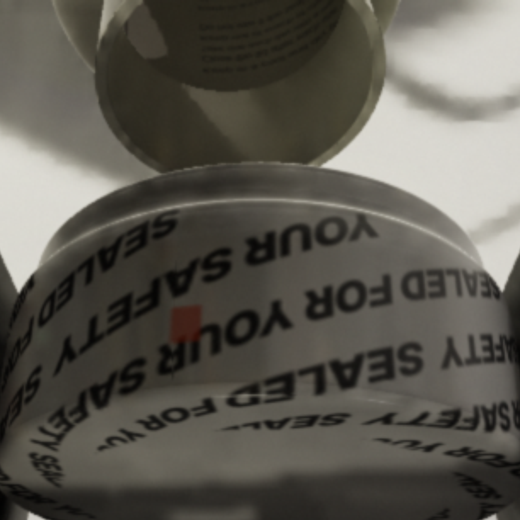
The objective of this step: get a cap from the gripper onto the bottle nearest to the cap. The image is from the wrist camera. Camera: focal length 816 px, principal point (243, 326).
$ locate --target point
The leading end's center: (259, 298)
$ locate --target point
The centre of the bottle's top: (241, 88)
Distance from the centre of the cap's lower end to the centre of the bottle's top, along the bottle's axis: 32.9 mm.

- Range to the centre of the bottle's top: 9.6 cm
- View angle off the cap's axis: 60°
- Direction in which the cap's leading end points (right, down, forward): [0.01, -0.89, 0.46]
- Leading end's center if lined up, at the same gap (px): (270, 328)
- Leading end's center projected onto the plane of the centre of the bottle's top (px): (232, 54)

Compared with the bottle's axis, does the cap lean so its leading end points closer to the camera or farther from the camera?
Closer

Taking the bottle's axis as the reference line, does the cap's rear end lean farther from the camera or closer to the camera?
Farther

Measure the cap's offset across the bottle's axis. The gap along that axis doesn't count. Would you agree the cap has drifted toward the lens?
Yes

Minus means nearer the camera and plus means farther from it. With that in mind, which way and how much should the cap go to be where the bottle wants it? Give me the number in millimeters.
+4.7 mm

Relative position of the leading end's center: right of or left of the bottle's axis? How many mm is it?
Left, 0.6 mm

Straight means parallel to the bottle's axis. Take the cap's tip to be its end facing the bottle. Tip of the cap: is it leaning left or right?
Right.

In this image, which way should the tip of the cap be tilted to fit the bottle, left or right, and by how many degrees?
Left, 6 degrees
